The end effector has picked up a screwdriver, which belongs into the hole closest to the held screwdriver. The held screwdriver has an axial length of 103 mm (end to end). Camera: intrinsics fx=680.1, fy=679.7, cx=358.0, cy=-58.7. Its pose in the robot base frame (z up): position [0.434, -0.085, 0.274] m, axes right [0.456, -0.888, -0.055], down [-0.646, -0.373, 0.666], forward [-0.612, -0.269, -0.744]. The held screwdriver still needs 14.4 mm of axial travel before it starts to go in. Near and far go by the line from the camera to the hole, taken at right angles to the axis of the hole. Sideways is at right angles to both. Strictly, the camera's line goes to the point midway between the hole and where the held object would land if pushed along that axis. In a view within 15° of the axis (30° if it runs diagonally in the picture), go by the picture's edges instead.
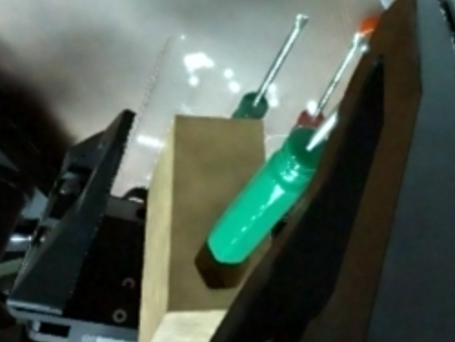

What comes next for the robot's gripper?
Swing the screwdriver's back end 5.0 degrees to the left and 4.5 degrees toward the viewer, pivoting on its leading end. Move the screwdriver 0.23 cm away from the viewer. Then slide it straight in.
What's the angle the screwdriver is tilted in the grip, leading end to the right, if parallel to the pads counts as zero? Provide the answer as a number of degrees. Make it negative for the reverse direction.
0.2
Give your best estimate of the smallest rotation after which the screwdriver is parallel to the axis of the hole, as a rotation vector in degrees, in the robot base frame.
[0, -2, 6]
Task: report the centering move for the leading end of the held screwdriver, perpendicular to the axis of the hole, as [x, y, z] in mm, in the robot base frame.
[0.2, -2.0, -1.7]
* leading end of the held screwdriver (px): (226, 244)
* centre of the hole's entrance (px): (222, 261)
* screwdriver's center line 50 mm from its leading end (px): (306, 150)
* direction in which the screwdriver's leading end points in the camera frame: [-0.46, 0.67, 0.58]
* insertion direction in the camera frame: [-0.36, 0.68, 0.64]
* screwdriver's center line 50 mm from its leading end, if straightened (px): (281, 152)
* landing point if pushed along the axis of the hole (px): (214, 265)
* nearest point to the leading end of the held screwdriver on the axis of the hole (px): (235, 240)
